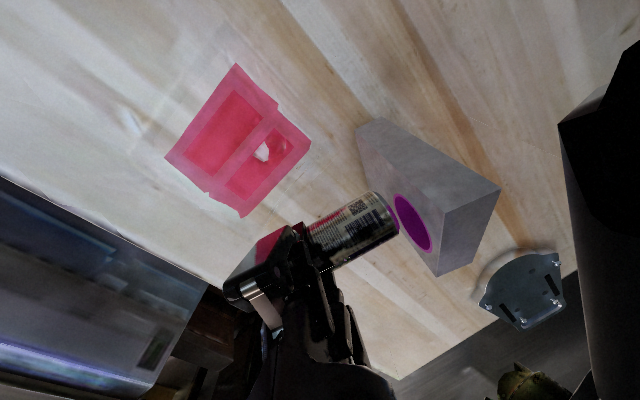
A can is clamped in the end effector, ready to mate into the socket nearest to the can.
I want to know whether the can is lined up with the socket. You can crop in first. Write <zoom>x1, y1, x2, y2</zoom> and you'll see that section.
<zoom>240, 70, 500, 330</zoom>
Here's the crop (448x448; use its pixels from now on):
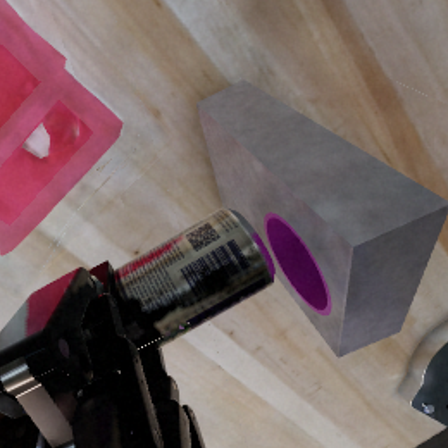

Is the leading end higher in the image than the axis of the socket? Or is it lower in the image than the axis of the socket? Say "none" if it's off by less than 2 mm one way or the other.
higher

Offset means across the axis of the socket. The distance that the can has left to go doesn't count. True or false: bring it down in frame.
True

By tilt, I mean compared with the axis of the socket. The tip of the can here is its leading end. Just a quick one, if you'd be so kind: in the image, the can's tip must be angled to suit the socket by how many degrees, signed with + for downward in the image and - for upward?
+5°

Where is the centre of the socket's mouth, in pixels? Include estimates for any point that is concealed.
(293, 262)

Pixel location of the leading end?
(252, 242)

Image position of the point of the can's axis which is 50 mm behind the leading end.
(178, 283)

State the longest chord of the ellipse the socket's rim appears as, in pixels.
106 px

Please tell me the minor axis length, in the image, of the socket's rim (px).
31 px

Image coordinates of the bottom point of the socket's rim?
(320, 310)

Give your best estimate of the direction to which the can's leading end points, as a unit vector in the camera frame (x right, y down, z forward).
[0.86, -0.50, -0.05]

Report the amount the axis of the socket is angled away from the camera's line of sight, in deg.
73 degrees

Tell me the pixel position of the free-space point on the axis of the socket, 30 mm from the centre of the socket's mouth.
(245, 284)

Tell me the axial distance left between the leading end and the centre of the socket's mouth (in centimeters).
1.51 cm

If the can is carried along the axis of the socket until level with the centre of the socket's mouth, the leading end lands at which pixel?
(276, 231)

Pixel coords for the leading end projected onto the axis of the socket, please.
(269, 273)

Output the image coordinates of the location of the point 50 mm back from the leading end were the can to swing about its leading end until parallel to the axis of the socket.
(175, 276)
